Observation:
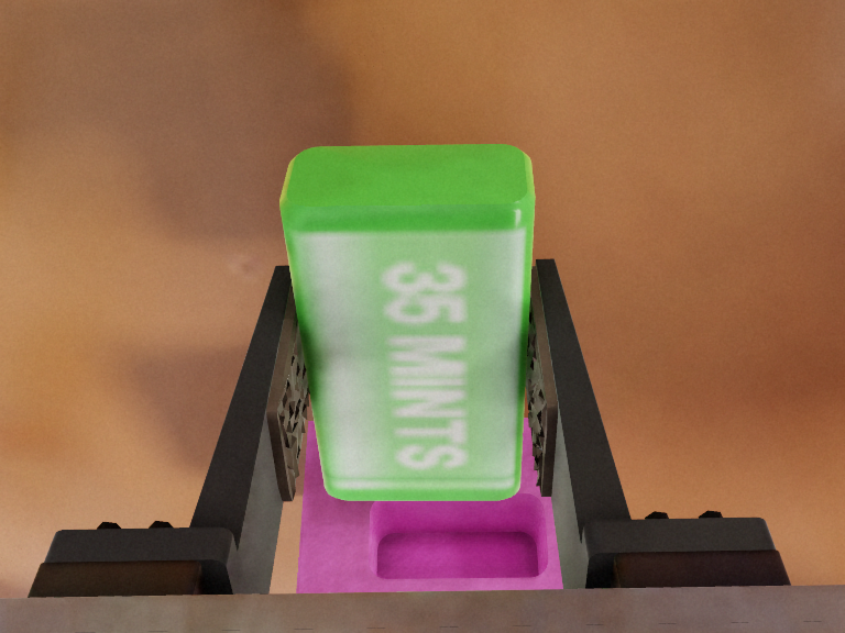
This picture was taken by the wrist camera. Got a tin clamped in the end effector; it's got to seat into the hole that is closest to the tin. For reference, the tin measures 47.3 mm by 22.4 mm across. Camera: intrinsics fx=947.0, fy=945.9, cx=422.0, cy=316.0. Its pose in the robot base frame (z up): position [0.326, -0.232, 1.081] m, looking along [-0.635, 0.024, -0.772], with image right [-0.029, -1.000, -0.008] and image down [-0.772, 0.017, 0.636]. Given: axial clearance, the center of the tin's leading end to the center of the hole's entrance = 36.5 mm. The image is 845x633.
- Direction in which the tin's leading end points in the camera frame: [0.03, 0.76, 0.65]
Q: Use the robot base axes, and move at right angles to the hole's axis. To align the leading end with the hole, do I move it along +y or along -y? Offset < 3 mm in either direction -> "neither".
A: -y
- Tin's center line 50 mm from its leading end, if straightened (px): (415, 365)
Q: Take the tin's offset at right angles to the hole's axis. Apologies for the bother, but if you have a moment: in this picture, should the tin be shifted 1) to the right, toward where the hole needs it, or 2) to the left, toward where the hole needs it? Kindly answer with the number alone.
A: 1
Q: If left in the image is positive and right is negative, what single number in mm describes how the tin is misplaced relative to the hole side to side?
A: +8 mm
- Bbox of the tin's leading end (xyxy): [325, 432, 520, 503]
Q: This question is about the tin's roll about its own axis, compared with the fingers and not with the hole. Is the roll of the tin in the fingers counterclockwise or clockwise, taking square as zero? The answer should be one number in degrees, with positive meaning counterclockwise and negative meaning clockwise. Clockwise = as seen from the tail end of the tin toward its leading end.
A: -1.5
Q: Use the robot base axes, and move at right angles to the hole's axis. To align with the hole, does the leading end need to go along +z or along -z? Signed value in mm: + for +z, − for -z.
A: 4
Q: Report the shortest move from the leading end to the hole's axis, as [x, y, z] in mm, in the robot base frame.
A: [-1.3, -8.5, 4.1]
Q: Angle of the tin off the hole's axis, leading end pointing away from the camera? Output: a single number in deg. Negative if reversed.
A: -16.2
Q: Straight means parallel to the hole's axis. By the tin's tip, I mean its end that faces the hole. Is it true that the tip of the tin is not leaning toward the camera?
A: No
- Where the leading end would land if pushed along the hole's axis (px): (426, 520)
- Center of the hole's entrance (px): (457, 535)
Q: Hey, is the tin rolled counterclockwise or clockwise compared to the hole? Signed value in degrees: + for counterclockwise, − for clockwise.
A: -1.3
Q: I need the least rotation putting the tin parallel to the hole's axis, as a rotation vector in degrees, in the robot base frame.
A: [0, -16, 0]
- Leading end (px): (422, 466)
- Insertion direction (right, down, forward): [0.03, 0.55, 0.84]
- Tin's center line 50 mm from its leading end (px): (414, 313)
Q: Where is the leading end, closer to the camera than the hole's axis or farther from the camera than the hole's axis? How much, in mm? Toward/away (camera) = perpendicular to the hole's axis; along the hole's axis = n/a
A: Farther, 5 mm
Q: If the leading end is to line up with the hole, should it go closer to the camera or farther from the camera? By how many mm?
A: Closer, 5 mm
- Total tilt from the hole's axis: 16.2 deg
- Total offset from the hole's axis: 10 mm
